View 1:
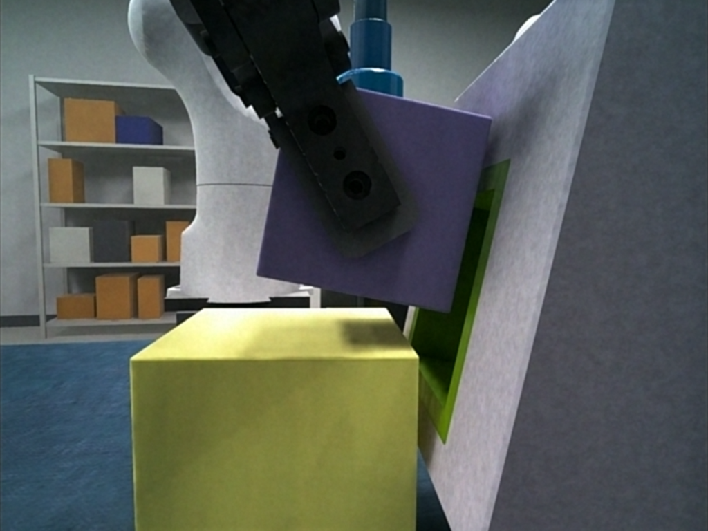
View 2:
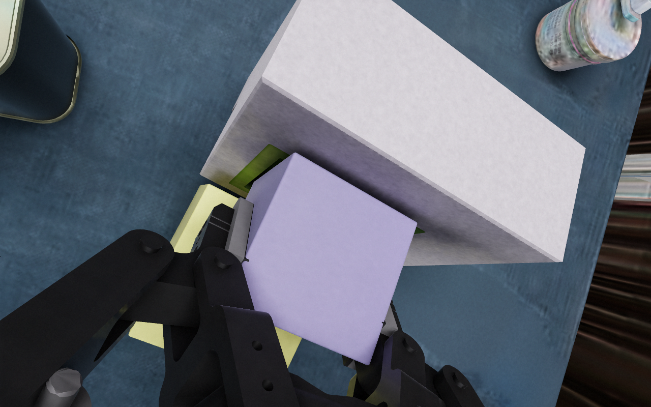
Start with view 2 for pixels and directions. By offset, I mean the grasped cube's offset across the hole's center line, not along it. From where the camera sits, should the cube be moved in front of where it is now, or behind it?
behind

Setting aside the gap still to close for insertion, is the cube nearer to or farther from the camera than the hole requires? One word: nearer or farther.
nearer

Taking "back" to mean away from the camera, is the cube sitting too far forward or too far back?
too far forward

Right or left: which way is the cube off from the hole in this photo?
It's off to the right.

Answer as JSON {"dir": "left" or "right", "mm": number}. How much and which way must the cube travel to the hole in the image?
{"dir": "left", "mm": 3.9}
